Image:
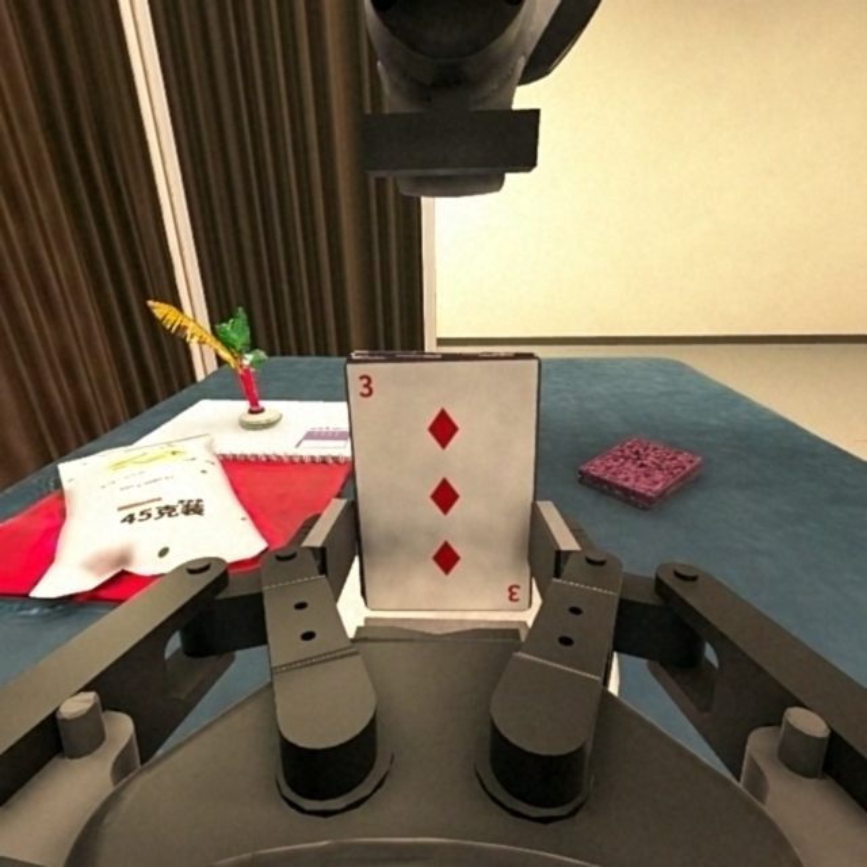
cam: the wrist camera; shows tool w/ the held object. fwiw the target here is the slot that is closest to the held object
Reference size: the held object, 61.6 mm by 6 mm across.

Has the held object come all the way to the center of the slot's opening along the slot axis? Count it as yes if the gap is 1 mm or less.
no

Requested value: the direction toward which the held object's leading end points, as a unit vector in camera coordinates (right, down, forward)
[0.02, 0.96, 0.29]

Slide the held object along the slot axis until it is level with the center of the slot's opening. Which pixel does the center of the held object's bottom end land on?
(445, 636)

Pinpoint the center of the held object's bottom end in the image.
(445, 606)

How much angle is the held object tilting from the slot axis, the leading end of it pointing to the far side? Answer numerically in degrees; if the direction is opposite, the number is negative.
-6

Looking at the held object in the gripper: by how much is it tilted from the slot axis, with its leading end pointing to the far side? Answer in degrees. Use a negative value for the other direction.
-6

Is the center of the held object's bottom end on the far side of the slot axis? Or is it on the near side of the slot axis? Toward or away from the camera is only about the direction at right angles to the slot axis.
near side

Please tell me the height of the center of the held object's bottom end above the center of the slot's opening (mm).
14.3 mm

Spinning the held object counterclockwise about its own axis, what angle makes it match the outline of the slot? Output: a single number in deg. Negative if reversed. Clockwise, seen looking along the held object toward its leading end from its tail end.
-1

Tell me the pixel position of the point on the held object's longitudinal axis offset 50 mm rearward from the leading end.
(444, 478)
